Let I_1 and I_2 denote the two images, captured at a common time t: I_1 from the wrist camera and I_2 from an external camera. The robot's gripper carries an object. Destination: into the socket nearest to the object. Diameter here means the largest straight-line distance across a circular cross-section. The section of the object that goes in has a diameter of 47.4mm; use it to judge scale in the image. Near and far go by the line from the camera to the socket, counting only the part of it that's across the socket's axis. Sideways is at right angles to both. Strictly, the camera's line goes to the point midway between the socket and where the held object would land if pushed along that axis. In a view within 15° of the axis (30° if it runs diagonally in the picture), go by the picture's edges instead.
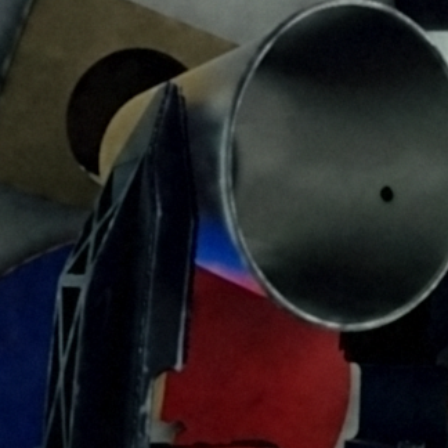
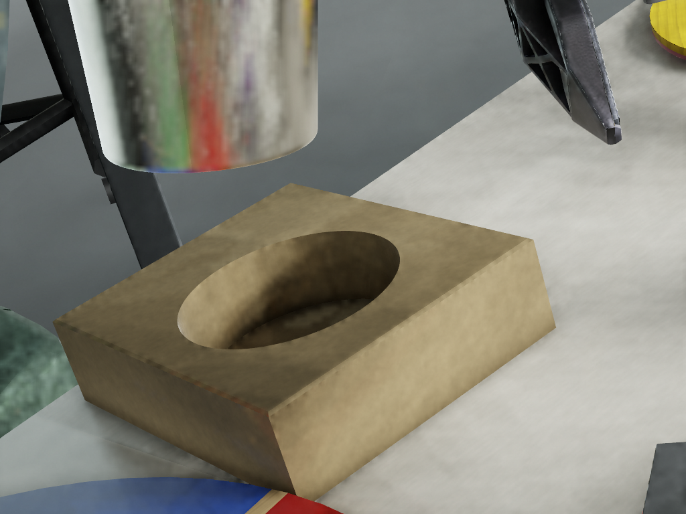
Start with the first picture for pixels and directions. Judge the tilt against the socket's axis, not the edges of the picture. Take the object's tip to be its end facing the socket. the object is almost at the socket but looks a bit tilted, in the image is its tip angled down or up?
its tip is angled down.
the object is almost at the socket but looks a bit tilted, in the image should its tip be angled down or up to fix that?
its tip should be angled up.
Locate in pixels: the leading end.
[171, 164]
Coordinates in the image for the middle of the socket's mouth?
[138, 121]
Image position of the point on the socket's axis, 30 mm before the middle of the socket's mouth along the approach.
[166, 136]
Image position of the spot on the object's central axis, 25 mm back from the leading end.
[214, 165]
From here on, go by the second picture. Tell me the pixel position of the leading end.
[211, 143]
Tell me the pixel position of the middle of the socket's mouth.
[287, 286]
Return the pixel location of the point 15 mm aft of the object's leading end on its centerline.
[203, 72]
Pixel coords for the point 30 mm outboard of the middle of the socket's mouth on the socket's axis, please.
[246, 165]
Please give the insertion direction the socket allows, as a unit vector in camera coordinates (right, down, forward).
[0.28, 0.87, 0.41]
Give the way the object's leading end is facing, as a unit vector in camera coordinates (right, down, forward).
[0.08, 0.94, 0.33]
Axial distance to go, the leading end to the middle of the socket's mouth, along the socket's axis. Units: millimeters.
38.5 mm
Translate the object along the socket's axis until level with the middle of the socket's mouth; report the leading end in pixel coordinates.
[266, 302]
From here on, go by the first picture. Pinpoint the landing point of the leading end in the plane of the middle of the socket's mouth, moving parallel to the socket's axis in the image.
[135, 141]
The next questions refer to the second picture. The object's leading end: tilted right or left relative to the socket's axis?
left
